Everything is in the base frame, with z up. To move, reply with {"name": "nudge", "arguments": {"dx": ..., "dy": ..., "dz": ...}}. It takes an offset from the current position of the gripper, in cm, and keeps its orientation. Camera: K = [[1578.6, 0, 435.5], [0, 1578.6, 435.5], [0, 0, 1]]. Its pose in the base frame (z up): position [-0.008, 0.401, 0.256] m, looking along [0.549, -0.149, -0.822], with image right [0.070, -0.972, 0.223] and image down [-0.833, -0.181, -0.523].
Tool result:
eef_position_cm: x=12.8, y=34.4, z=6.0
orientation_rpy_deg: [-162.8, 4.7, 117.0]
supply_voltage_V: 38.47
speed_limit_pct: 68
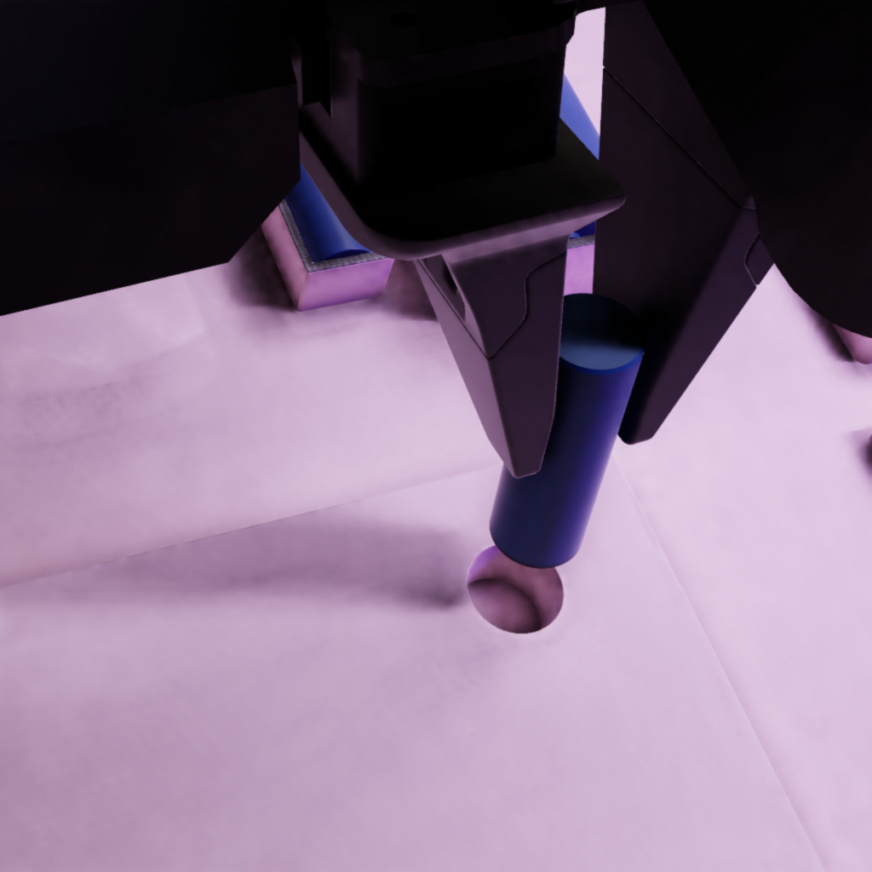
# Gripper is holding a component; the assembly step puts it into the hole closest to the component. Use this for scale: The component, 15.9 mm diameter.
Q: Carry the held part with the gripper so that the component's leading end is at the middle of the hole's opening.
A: {"name": "nudge", "arguments": {"dx": -0.4, "dy": -0.1, "dz": -1.4}}
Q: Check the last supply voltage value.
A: 38.47 V
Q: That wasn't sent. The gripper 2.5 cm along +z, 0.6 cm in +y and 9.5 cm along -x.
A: {"name": "nudge", "arguments": {"dx": -9.5, "dy": 0.6, "dz": 2.5}}
